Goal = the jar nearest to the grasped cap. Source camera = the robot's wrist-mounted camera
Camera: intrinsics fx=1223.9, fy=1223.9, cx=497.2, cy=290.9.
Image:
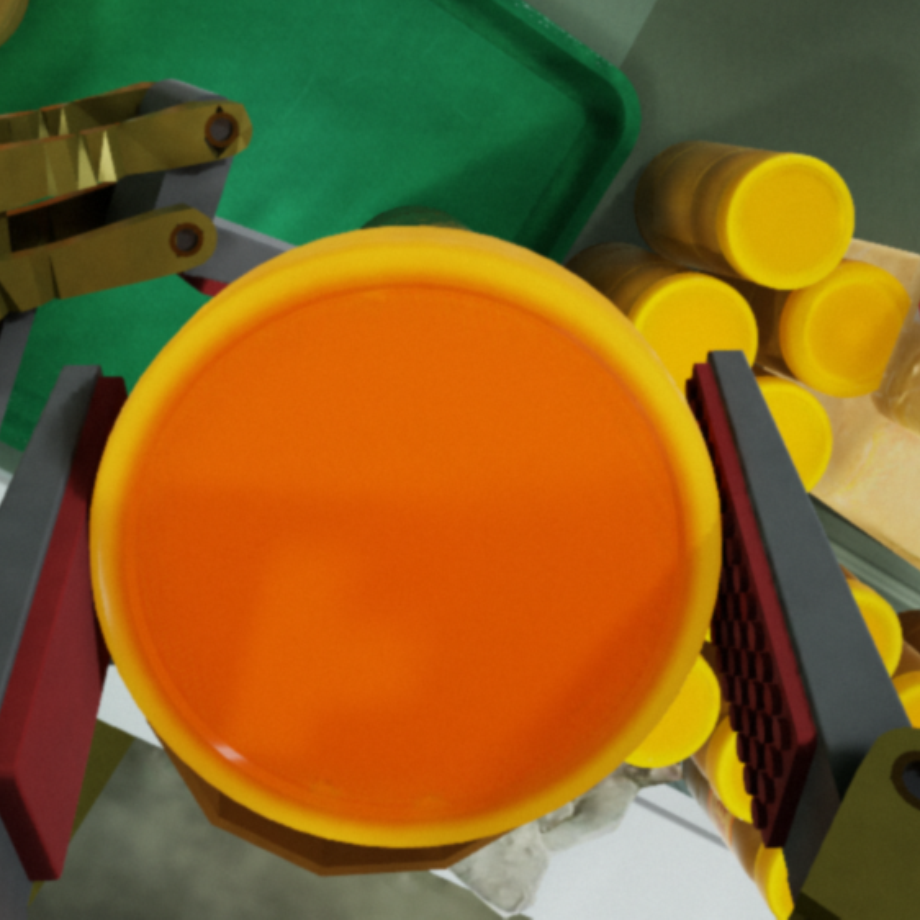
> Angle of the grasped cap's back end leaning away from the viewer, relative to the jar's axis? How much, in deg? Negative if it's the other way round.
-3

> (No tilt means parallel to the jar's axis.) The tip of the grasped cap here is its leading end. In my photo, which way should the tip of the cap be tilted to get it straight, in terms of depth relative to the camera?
Toward the camera

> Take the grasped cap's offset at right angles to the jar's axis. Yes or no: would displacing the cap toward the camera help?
No

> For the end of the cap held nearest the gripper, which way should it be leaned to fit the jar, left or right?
right

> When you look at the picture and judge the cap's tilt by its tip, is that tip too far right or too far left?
The tip is too far right.

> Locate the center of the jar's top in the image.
(396, 651)

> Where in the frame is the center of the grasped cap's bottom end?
(411, 518)

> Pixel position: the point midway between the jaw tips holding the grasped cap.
(410, 384)

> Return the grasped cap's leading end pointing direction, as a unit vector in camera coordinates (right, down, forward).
[-0.04, -0.14, 0.99]

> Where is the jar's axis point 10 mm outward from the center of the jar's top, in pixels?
(405, 685)

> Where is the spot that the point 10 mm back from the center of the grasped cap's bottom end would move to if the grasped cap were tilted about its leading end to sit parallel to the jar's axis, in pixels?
(422, 546)
